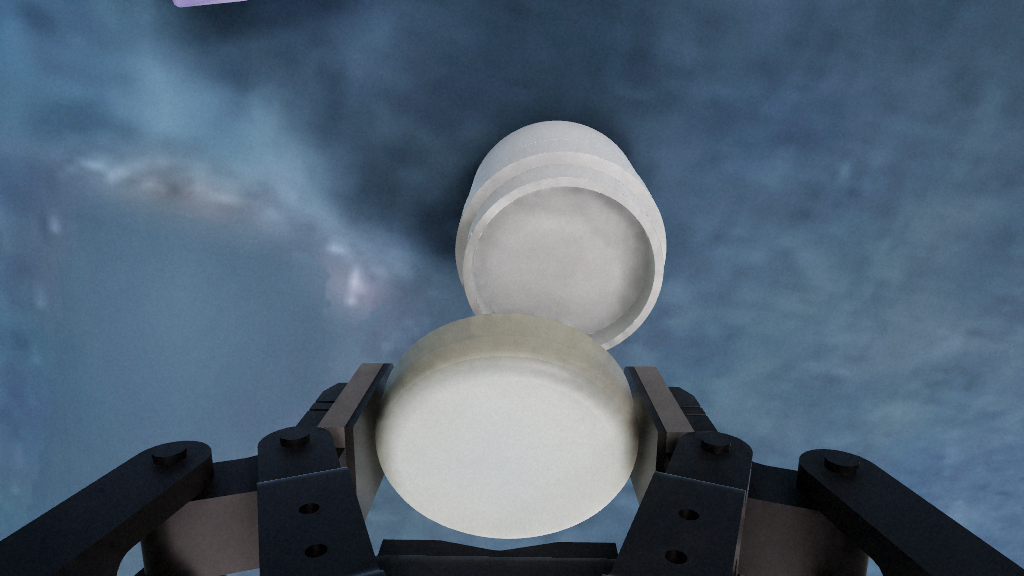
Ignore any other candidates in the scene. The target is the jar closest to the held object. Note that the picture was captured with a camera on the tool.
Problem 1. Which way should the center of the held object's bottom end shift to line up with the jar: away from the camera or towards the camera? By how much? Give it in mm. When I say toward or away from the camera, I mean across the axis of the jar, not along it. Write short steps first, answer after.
Leading end at [507, 414], jar at [562, 275]
Gap along the axis ≈ 12.1 mm
Pushed straight on, it lands at [509, 383]
Its miss has a component of 107.2 px away from the camera
Scale that way ≈ 3.8 px/mm
Offset = 107.2 / 3.8 = 28.2 mm
Answer: towards, 28.2 mm

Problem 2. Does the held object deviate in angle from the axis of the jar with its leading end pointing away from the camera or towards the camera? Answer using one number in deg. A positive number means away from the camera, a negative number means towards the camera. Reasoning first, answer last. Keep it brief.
Leading end at [507, 414]
10 mm back along its center line: [506, 447]
If it were straight, that would be at [506, 444]
The difference has a component of 4.0 px away from the camera
At about 3.81 px/mm, that's 4.0 / 3.81 = 1.0 mm
Its back end leans asin(1.0 / 10) = 6° that way, so its leading end points towards the camera
Answer: -6

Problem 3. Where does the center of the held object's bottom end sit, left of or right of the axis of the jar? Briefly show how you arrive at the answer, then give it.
Leading end at [507, 414], jar at [562, 275]
Gap along the axis ≈ 12.1 mm
Pushed straight on, it lands at [509, 383]
Its miss has a component of 55.9 px left
Scale that way ≈ 4.37 px/mm
Offset = 55.9 / 4.37 = 12.8 mm
Answer: left
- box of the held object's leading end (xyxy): [383, 312, 632, 498]
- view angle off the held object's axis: 43 degrees
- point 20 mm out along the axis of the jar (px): [567, 318]
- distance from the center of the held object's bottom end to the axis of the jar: 30.9 mm
